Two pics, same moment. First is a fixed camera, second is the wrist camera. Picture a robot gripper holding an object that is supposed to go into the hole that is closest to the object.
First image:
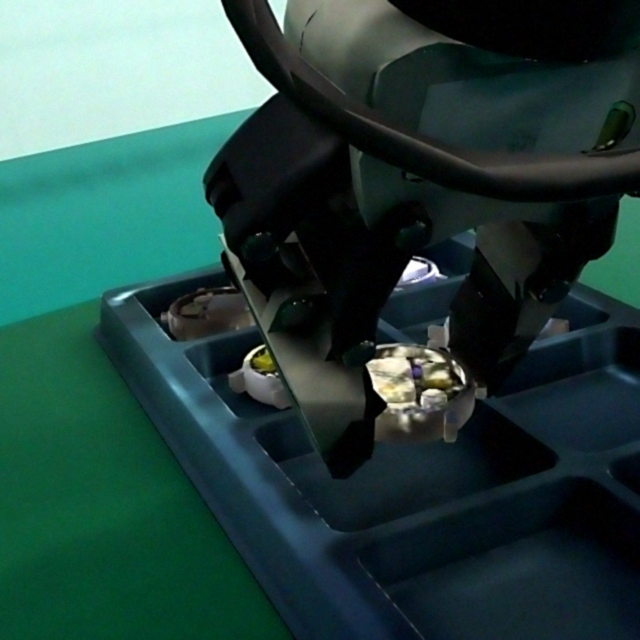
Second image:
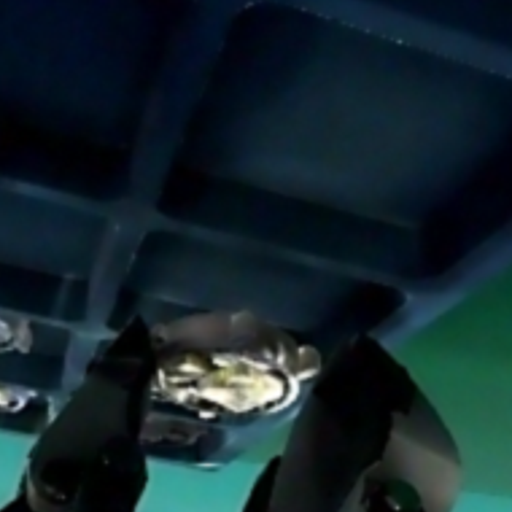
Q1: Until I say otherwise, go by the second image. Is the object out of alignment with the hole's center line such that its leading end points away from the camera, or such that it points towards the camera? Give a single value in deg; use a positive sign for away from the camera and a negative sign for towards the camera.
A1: 7

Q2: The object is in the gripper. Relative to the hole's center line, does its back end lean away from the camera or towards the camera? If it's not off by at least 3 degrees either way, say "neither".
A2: Towards

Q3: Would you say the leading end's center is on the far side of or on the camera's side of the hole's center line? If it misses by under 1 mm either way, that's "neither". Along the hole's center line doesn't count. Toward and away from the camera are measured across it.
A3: neither
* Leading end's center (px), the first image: (402, 408)
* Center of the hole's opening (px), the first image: (398, 444)
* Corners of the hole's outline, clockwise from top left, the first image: (246, 428), (443, 374), (567, 462), (338, 537)
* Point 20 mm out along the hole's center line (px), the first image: (393, 376)
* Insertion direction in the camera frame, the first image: [0.09, 0.92, 0.37]
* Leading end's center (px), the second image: (228, 348)
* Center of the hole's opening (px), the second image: (243, 313)
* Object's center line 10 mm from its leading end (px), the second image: (223, 385)
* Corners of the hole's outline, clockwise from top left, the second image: (145, 225), (415, 293), (311, 375), (102, 329)
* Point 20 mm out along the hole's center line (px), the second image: (234, 389)
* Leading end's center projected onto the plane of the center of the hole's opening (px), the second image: (232, 312)
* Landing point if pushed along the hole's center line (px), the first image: (404, 440)

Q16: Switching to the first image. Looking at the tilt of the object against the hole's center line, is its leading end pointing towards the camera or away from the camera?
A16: Away

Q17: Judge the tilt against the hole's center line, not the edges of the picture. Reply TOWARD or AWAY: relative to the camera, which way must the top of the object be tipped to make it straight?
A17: AWAY
